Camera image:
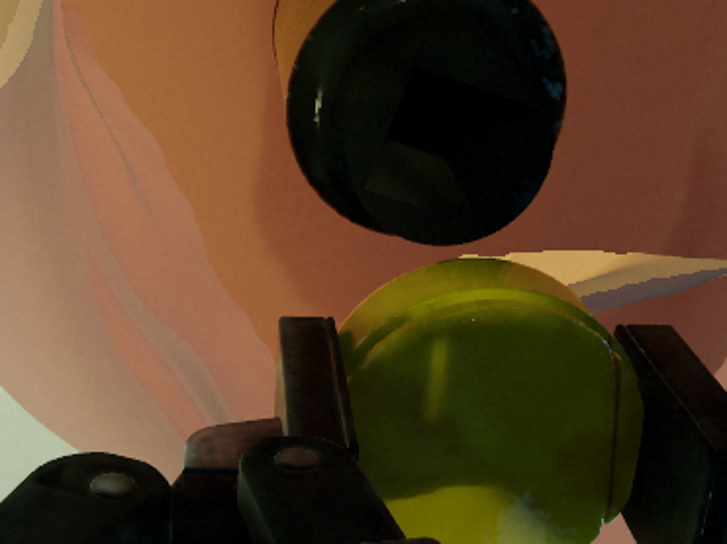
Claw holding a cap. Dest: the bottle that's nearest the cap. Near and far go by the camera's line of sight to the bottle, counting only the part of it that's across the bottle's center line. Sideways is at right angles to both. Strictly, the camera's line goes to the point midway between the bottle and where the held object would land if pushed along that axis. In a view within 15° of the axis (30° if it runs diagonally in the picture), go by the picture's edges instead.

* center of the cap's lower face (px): (463, 395)
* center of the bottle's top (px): (450, 150)
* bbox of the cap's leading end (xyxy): [316, 258, 613, 520]
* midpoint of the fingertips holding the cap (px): (463, 385)
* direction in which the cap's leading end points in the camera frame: [0.03, -0.42, 0.91]
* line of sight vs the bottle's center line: 19 degrees
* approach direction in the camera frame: [0.04, -0.43, 0.90]
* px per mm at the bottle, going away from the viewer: 6.0
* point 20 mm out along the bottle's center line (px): (472, 188)
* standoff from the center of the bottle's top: 43.8 mm
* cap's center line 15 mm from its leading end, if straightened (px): (483, 450)
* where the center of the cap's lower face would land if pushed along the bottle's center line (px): (418, 276)
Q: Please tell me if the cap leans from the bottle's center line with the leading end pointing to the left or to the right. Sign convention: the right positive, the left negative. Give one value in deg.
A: -1
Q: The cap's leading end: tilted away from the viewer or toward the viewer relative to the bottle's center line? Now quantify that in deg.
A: away, 1 degree
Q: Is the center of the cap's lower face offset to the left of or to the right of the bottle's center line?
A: left
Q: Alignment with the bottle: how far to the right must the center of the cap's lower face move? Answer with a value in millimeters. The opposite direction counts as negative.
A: 12.8
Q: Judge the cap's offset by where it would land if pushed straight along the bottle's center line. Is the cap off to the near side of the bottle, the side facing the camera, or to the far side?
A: far
